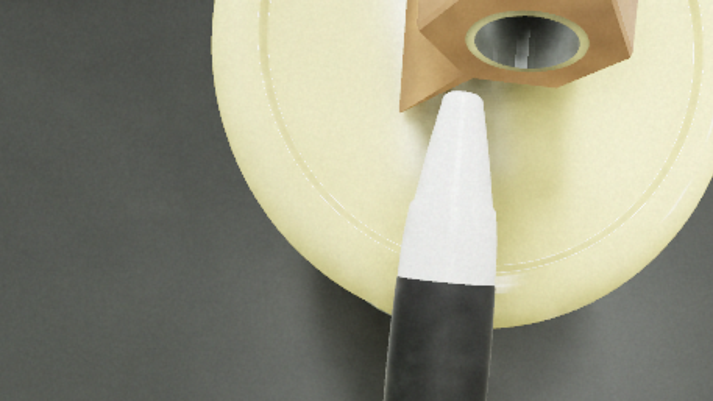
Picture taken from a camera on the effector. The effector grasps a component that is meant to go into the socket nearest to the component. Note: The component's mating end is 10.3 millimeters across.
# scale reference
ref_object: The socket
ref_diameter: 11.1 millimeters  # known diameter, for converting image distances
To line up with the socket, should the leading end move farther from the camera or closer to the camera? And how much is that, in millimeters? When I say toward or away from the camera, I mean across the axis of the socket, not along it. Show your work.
Leading end at (463, 97), socket at (526, 44)
Gap along the axis ≈ 6.9 mm
Pushed straight in, it lands at (468, 26)
Its miss has a component of 13.2 px closer to the camera
Scale that way ≈ 4.93 px/mm
Offset = 13.2 / 4.93 = 2.7 mm
So: farther, 2.7 mm
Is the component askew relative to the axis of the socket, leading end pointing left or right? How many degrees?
right, 1 deg
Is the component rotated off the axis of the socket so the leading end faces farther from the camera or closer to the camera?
closer
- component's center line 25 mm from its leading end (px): (441, 339)
